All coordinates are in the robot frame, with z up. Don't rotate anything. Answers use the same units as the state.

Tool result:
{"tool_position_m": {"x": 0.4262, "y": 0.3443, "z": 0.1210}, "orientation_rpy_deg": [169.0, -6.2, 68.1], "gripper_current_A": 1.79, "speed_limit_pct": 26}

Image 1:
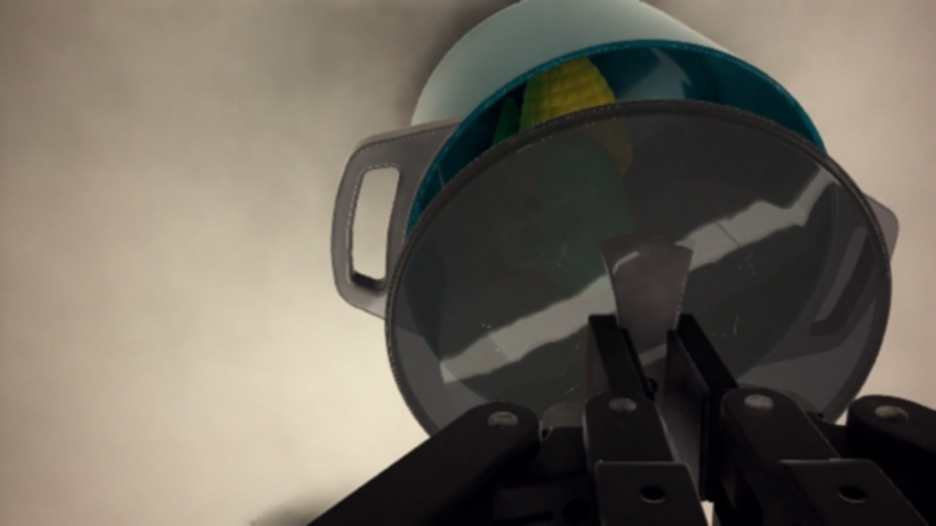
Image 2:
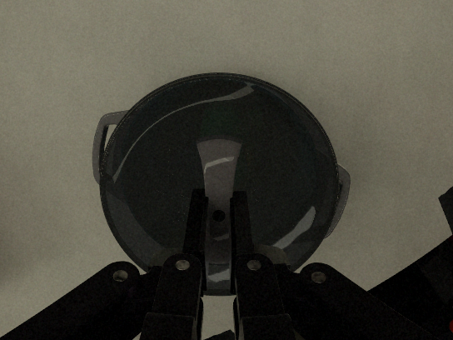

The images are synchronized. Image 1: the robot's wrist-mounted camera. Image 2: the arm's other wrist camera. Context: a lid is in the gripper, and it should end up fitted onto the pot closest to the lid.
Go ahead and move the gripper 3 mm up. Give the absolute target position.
{"x": 0.4262, "y": 0.3443, "z": 0.1240}
